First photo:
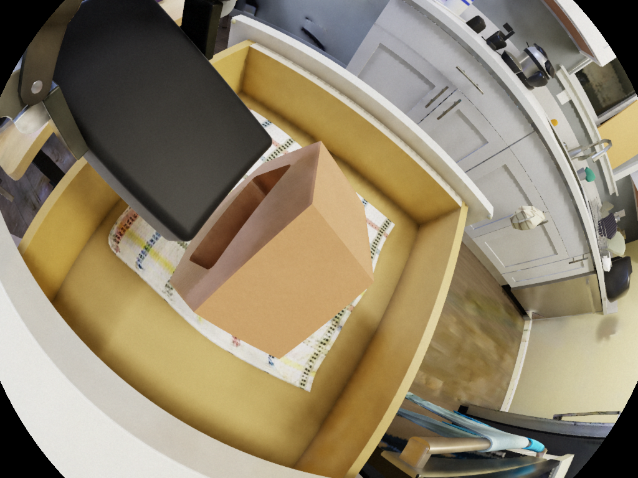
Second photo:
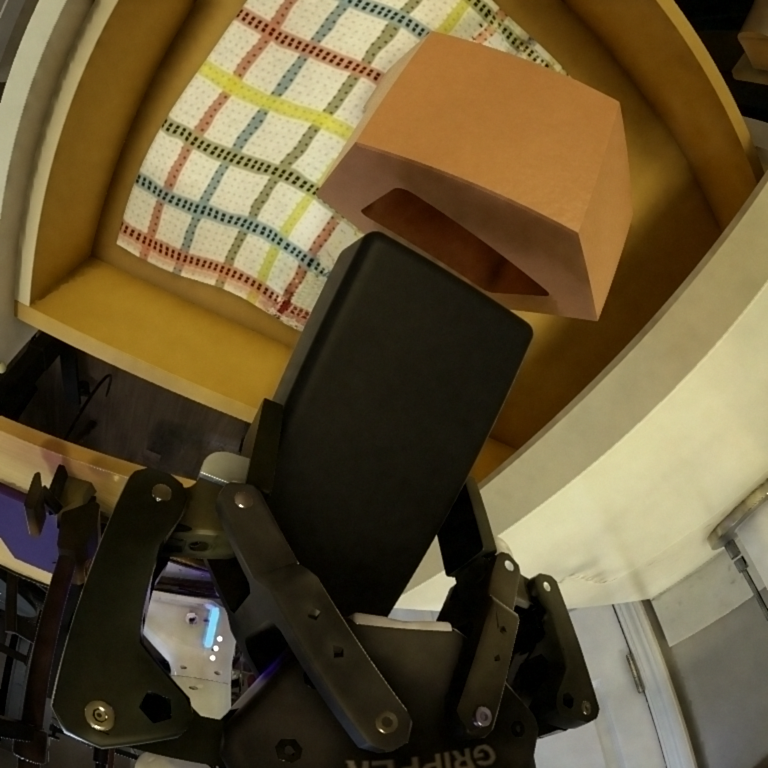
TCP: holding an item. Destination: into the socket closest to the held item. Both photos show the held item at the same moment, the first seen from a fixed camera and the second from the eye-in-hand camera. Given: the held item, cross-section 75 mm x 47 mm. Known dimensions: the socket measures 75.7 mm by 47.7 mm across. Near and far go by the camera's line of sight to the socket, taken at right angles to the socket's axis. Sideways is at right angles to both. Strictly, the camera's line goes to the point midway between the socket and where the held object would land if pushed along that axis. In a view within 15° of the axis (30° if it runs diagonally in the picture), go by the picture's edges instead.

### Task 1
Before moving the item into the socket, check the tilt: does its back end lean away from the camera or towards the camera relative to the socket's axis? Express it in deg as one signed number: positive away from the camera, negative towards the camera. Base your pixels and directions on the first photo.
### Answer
-1
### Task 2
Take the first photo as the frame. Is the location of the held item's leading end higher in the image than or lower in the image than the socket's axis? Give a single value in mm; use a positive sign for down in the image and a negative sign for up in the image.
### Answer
-1.6
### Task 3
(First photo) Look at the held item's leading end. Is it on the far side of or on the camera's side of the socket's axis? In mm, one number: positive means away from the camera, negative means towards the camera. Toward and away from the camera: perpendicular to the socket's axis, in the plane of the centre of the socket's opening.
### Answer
-1.8
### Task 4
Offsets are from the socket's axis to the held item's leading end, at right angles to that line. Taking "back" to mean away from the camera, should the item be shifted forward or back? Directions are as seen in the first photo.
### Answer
back
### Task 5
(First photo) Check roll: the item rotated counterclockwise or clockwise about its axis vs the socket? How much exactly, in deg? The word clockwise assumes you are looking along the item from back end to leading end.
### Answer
3° counterclockwise
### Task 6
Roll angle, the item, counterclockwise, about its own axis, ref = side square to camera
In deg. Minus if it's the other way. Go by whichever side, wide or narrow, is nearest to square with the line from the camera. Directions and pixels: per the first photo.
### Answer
23
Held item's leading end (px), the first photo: (219, 192)
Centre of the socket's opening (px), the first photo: (236, 212)
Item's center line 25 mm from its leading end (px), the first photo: (189, 161)
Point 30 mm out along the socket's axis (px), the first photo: (200, 177)
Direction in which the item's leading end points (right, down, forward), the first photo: [0.54, 0.62, 0.57]
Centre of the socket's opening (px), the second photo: (454, 249)
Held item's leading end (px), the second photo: (439, 282)
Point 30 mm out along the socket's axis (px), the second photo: (423, 314)
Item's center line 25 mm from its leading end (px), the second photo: (412, 338)
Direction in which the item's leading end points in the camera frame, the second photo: [0.42, -0.90, -0.05]
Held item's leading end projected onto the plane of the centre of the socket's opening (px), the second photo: (455, 248)
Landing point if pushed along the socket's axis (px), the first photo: (238, 211)
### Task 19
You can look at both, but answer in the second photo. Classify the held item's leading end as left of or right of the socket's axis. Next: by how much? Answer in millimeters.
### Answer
0.1 mm right
